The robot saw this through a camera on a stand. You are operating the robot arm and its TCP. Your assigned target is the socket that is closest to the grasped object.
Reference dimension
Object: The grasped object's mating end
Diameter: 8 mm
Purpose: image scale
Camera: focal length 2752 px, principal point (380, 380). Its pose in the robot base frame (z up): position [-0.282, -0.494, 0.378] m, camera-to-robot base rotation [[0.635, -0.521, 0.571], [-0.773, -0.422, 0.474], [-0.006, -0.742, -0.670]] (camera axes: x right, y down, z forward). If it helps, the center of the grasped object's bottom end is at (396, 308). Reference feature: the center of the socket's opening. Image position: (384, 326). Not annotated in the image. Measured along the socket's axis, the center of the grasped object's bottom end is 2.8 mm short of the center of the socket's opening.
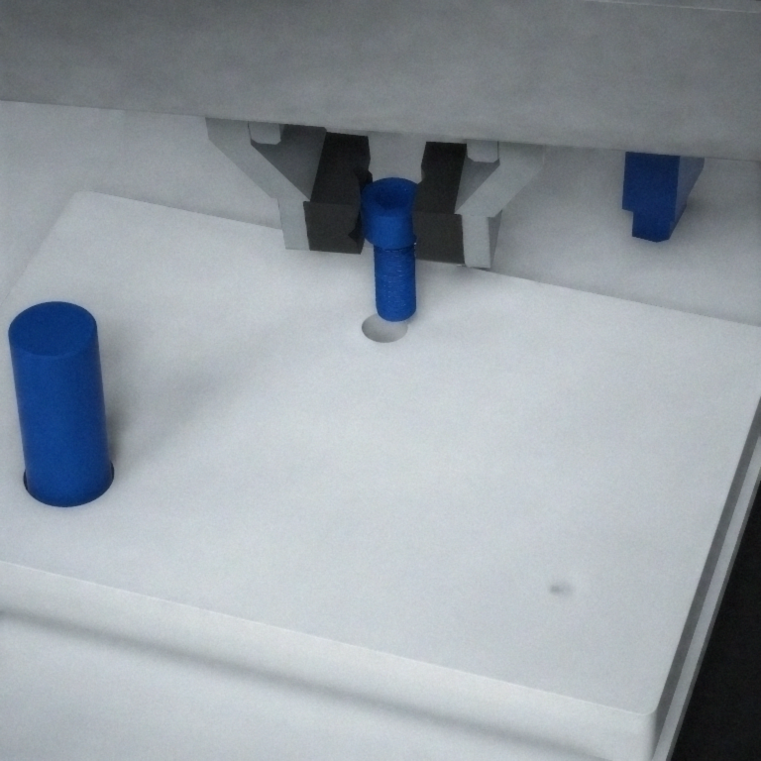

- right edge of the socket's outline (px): (407, 326)
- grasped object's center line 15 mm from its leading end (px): (394, 250)
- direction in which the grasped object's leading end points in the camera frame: [0.03, 0.74, 0.67]
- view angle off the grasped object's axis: 49°
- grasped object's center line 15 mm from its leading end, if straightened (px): (395, 249)
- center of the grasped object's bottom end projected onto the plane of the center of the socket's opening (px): (396, 318)
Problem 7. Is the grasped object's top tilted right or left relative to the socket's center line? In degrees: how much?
1° left
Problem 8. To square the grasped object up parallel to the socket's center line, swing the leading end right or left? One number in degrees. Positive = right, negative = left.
-1
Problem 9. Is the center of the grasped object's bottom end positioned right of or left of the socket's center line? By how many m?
0.002 m right
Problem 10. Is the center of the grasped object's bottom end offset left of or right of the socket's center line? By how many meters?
0.002 m right
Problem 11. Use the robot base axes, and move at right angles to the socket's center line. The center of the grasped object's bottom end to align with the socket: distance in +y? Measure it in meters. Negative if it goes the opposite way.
0.000
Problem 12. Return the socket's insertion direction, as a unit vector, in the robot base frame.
[0.00, 0.00, -1.00]
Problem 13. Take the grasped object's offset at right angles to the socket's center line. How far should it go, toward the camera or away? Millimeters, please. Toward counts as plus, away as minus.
+2 mm
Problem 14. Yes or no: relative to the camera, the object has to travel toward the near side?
Yes
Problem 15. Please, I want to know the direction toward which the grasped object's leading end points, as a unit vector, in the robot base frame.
[0.02, -0.01, -1.00]
